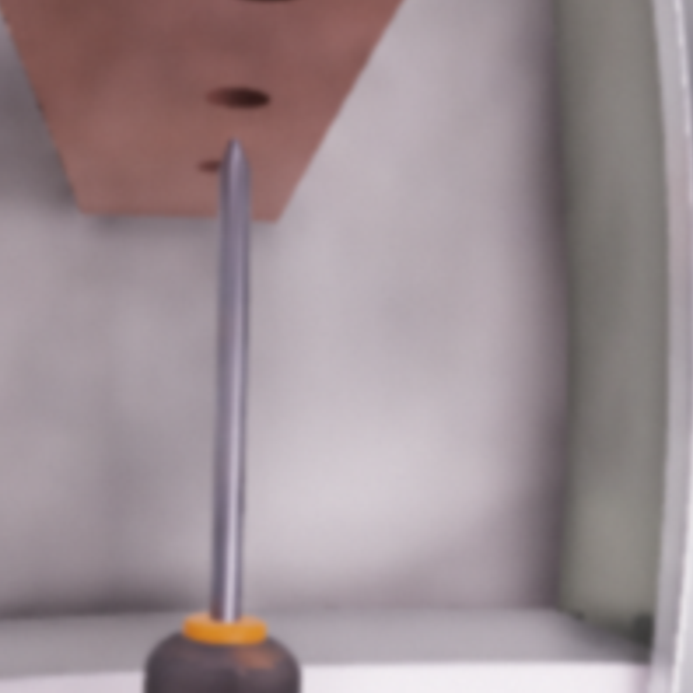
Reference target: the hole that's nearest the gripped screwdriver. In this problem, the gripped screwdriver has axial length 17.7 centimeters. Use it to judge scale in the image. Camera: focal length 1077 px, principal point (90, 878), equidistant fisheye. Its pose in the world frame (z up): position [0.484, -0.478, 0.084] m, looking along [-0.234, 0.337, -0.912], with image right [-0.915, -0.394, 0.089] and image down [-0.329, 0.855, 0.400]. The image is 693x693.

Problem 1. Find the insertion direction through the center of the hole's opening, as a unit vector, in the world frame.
[0.37, -0.93, 0.00]
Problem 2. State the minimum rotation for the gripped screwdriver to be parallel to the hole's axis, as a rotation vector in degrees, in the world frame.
[1, 0, -1]
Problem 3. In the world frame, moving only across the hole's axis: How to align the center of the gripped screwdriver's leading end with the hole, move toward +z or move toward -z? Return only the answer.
-z
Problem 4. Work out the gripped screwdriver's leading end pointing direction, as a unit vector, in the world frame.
[0.39, -0.92, 0.01]
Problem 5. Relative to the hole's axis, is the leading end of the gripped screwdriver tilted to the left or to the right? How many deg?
0.7 deg left
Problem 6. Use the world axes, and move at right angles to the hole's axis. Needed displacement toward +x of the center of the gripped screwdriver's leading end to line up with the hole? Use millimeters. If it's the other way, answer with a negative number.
-0.8
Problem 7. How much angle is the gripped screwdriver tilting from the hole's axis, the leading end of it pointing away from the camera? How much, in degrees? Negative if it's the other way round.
-0.8
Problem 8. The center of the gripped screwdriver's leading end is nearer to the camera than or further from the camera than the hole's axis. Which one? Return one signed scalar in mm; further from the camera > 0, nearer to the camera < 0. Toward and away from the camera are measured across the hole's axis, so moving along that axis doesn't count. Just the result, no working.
-2.9
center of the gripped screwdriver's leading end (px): (234, 140)
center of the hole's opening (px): (237, 98)
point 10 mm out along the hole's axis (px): (236, 161)
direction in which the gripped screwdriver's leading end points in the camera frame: [0.01, -0.91, -0.41]
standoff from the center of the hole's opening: 7.6 mm
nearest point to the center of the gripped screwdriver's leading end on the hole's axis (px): (236, 146)
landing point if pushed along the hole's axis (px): (235, 92)
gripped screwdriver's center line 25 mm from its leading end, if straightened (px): (230, 309)
